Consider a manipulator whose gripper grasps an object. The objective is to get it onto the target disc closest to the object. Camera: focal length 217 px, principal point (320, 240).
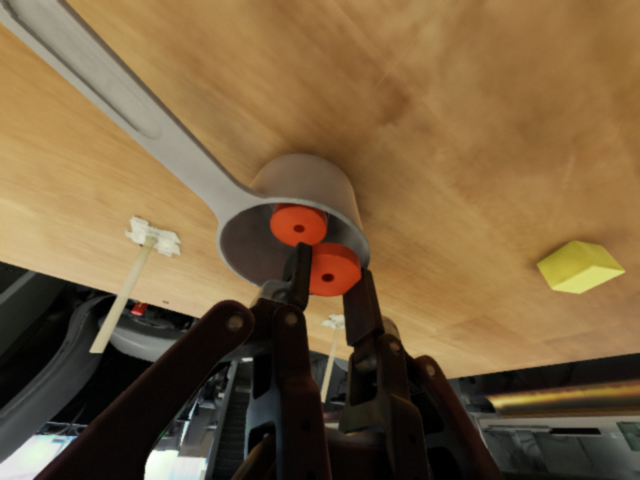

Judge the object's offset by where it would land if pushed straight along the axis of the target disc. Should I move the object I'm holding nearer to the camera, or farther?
I should move it nearer.
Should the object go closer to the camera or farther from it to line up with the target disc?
Closer
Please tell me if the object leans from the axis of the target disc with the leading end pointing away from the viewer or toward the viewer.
away
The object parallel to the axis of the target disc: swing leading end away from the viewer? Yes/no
no
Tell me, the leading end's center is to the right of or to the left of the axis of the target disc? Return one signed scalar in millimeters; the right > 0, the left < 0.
20.2
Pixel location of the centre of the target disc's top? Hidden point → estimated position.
(298, 229)
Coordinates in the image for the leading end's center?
(327, 264)
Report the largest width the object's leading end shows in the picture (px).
64 px
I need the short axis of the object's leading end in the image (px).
42 px
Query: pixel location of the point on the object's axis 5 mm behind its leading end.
(327, 271)
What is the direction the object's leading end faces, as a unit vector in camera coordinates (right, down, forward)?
[0.03, -0.68, 0.73]
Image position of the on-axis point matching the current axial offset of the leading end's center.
(293, 259)
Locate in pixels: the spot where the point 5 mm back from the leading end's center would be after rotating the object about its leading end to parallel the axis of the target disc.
(327, 271)
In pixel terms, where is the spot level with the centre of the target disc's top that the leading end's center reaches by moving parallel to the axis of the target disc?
(328, 234)
